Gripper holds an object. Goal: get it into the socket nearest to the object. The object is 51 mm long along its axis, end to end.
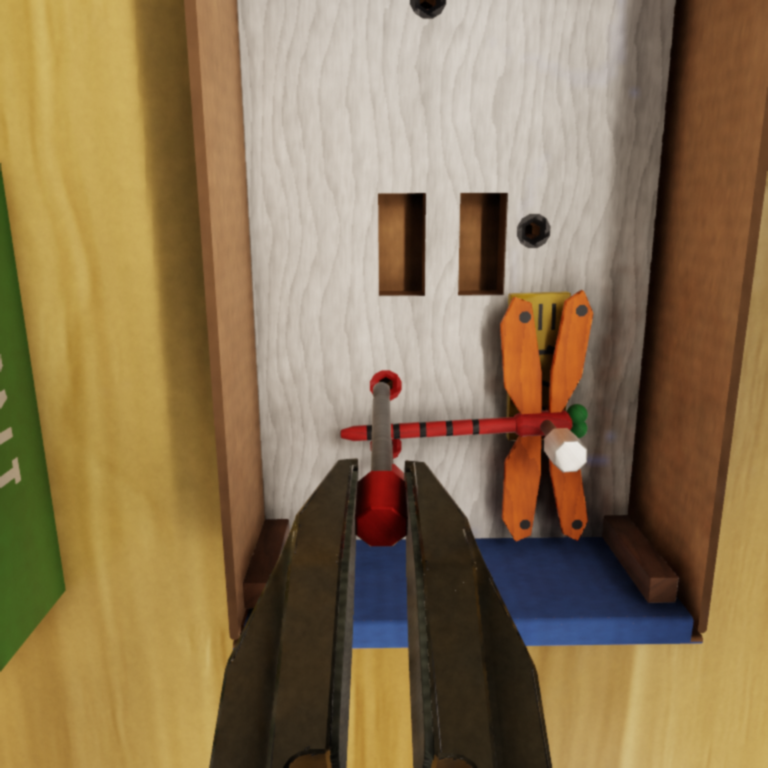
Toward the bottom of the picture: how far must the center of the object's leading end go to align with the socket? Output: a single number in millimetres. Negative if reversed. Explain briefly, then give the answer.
Leading end at [381, 384], socket at [385, 385]
Gap along the axis ≈ 50.6 mm
Pushed straight in, it lands at [379, 342]
Its miss has a component of 43.2 px toward the top of the picture
Scale that way ≈ 3.14 px/mm
Offset = 43.2 / 3.14 = 13.8 mm
Answer: 13.8

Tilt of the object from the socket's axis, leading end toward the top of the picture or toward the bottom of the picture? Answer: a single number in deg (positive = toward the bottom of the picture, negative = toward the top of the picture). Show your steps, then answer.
Leading end at [381, 384]
50 mm back along its center line: [381, 524]
If it were straight, that would be at [385, 461]
The difference has a component of 66.4 px toward the bottom of the picture
At about 5.52 px/mm, that's 66.4 / 5.52 = 12.0 mm
Its rear end leans asin(12.0 / 50) = 14° that way, so its leading end points toward the top of the picture
Answer: -14

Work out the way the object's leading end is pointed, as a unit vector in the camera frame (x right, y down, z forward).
[0.00, -0.48, 0.88]
